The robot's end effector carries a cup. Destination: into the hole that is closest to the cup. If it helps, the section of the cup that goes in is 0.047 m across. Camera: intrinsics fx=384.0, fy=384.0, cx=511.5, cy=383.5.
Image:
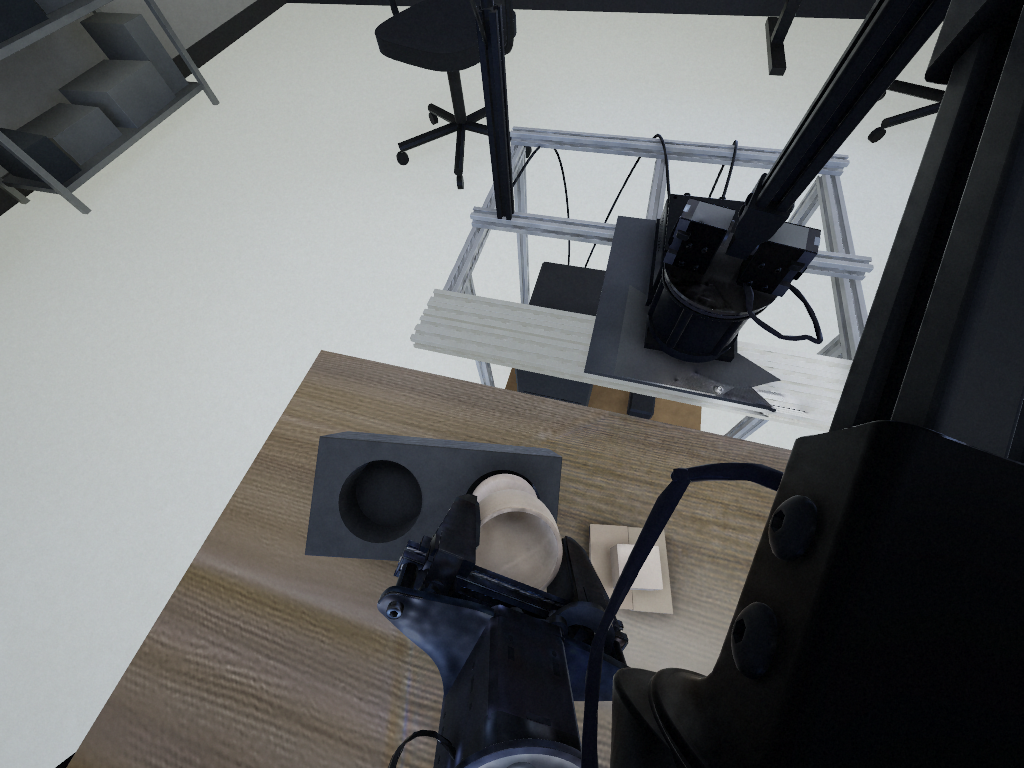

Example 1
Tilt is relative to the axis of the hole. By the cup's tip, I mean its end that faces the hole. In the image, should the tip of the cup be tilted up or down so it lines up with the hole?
down
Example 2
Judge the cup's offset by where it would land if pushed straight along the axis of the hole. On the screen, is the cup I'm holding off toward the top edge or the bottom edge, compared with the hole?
top
